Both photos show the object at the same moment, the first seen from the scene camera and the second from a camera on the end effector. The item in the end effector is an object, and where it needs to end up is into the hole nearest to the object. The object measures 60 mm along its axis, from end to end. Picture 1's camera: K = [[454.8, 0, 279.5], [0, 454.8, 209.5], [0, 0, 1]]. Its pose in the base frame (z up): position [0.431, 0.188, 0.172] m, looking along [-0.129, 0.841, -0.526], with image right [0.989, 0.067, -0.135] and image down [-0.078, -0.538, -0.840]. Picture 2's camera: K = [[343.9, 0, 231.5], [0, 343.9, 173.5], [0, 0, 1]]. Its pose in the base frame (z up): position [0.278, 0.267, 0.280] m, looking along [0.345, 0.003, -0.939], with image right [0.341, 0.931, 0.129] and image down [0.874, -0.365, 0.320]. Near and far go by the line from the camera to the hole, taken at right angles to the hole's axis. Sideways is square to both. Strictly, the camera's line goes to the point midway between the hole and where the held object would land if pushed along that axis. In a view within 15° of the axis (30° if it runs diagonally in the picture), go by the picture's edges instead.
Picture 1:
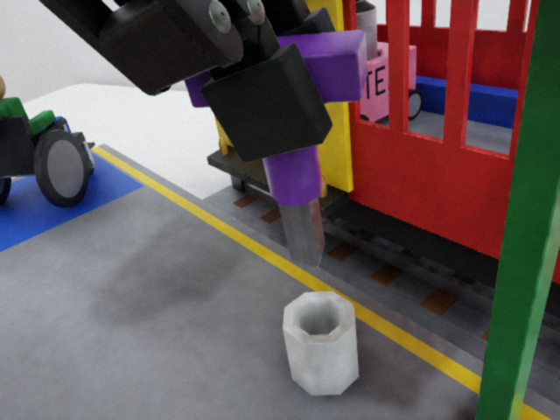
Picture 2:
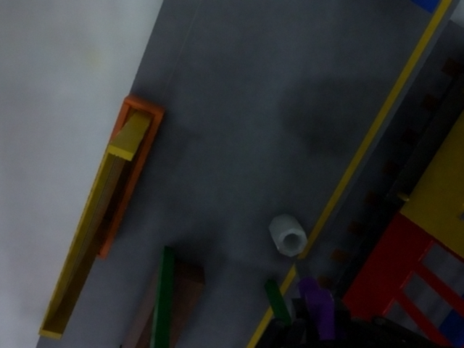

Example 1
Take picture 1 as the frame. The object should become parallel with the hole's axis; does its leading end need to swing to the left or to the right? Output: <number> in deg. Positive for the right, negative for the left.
-2

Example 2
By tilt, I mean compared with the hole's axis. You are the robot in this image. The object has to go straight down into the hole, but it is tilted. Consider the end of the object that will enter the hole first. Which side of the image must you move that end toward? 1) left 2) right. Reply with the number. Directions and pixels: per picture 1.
1

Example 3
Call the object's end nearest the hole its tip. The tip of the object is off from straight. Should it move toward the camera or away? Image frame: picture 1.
toward

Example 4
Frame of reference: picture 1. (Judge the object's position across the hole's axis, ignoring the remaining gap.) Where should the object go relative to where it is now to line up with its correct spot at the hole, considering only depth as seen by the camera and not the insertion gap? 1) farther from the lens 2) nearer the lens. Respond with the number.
1

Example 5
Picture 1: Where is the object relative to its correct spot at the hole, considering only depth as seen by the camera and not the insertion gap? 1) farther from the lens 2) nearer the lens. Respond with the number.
2

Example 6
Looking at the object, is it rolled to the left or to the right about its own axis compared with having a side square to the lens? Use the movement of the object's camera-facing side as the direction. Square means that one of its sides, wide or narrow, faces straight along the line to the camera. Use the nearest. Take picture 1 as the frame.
left

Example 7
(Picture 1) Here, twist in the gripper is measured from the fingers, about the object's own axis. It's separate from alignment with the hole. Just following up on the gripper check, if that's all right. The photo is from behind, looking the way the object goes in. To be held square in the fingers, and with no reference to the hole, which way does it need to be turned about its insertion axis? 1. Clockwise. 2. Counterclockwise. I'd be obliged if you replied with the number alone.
1

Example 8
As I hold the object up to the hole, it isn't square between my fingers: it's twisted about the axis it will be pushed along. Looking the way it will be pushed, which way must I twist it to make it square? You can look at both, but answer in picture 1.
Clockwise
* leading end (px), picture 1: [309, 259]
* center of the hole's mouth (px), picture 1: [318, 315]
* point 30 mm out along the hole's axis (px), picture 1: [308, 237]
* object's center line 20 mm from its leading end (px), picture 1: [299, 203]
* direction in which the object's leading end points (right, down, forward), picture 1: [0.17, 0.77, 0.62]
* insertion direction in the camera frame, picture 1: [0.13, 0.84, 0.53]
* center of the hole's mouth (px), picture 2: [292, 242]
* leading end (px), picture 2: [299, 262]
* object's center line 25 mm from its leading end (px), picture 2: [308, 286]
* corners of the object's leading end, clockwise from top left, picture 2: [294, 258], [304, 257], [305, 265], [294, 267]
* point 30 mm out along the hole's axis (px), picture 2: [306, 266]
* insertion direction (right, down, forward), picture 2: [-0.13, -0.32, 0.94]
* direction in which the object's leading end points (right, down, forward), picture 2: [-0.01, -0.33, 0.94]
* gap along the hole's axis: 24 mm
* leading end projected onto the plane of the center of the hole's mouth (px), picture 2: [289, 243]
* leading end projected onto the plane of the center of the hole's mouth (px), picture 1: [317, 320]
